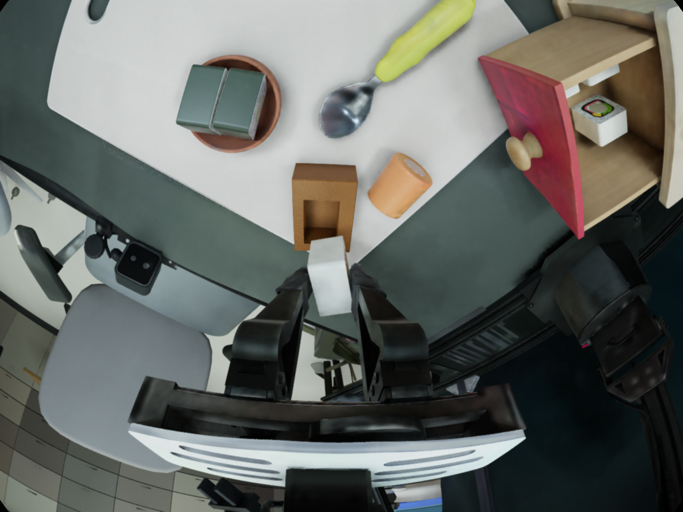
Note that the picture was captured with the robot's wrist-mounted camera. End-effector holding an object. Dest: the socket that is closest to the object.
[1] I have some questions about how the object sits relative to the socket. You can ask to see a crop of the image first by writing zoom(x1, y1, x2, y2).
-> zoom(230, 160, 410, 340)
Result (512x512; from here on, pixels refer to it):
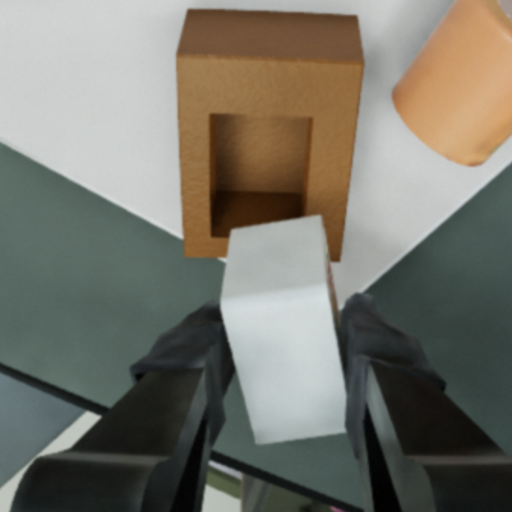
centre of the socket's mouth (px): x=258, y=180
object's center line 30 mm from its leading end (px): x=290, y=355
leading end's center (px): x=290, y=286

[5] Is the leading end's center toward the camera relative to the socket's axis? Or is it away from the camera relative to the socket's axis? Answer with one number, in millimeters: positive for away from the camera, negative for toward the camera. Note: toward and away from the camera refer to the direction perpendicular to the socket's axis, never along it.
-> 2.8

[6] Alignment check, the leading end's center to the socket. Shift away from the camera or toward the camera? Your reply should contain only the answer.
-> toward

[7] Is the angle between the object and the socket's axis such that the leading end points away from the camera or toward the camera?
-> away
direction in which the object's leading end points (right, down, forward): [-0.03, -0.47, 0.88]

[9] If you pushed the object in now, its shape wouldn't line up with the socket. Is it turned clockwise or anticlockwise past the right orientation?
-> It's turned anticlockwise past it.
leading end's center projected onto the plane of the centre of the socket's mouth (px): x=290, y=189
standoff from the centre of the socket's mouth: 37.9 mm

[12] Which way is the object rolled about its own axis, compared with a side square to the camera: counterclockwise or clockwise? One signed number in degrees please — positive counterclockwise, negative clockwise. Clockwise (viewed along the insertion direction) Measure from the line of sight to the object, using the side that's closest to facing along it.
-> 10
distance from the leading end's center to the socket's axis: 9.1 mm
